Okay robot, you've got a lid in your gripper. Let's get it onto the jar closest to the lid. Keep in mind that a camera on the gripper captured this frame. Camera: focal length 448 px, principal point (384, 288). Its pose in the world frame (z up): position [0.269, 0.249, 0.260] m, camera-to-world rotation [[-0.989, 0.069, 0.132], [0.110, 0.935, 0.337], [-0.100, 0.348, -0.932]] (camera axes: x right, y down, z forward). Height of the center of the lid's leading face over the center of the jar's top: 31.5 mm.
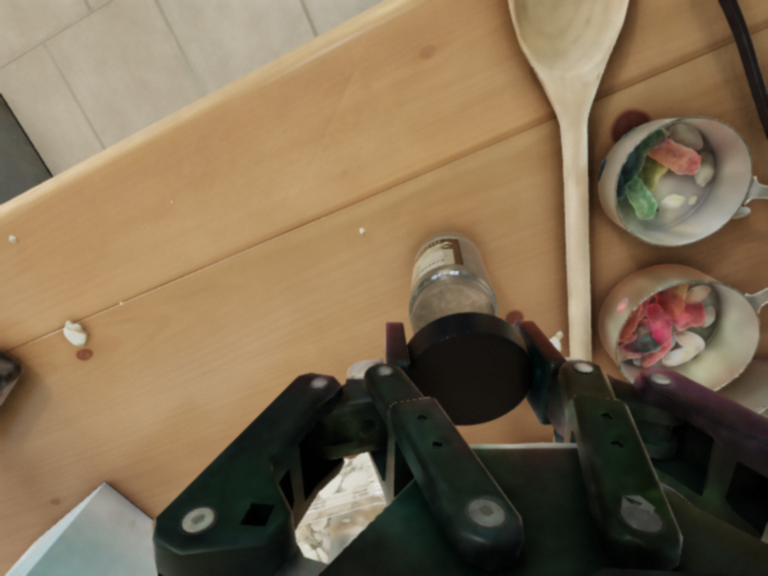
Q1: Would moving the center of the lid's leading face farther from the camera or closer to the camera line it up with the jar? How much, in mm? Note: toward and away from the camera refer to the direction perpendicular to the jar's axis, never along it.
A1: Farther, 0.4 mm

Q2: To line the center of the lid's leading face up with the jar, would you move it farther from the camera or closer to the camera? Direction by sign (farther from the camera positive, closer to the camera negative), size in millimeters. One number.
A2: +0.4

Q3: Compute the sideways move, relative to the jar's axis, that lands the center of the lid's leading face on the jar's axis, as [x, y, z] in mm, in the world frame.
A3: [1.8, 0.5, 0.0]

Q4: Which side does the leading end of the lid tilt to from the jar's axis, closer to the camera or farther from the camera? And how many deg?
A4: Closer, 14°

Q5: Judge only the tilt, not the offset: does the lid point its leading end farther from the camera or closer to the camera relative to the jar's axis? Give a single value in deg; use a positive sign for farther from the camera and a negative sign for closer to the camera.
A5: -14

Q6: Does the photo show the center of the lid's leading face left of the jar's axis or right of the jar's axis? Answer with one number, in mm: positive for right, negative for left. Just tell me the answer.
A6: +1.9

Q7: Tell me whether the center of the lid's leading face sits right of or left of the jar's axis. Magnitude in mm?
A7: Right, 1.9 mm

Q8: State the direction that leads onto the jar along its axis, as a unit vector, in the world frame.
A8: [0.00, 0.00, -1.00]

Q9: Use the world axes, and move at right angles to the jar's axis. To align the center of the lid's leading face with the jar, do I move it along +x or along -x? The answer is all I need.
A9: +x

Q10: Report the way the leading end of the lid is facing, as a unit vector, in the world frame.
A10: [0.08, -0.23, -0.97]
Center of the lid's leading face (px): (463, 361)
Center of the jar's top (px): (454, 324)
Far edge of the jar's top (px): (458, 362)
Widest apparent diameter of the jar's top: 86 px
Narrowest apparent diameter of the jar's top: 77 px
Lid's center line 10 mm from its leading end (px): (468, 381)
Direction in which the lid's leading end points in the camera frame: [0.00, -0.55, 0.84]
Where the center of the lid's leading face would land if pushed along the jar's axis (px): (458, 323)
